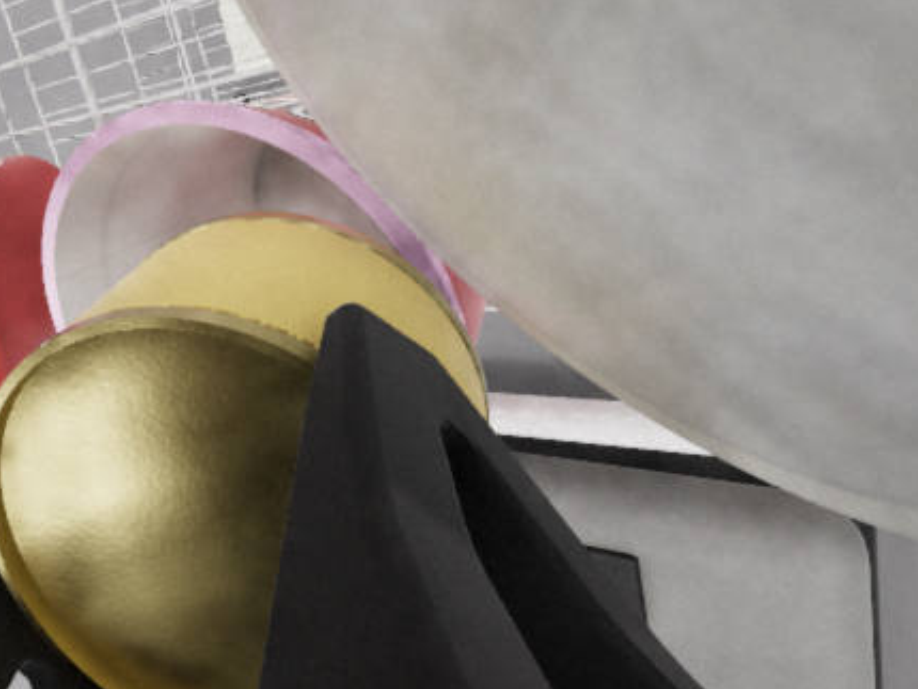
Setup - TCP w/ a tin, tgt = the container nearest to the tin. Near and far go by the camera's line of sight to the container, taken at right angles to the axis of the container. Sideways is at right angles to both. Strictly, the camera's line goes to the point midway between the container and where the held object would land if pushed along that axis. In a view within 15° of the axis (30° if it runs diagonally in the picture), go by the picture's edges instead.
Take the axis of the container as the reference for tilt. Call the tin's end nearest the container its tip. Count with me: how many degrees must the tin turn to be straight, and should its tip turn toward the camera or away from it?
14.0 degrees, toward the camera.
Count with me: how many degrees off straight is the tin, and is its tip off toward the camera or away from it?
14.0 degrees, away from the camera.
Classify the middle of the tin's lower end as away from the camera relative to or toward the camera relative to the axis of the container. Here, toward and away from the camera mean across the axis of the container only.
toward
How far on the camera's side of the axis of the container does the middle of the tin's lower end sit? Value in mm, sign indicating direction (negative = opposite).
15
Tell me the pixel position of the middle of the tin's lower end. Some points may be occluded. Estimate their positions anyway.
(280, 393)
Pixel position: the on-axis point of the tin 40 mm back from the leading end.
(195, 559)
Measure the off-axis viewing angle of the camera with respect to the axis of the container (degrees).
46.1 deg
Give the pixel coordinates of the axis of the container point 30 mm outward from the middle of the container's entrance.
(123, 427)
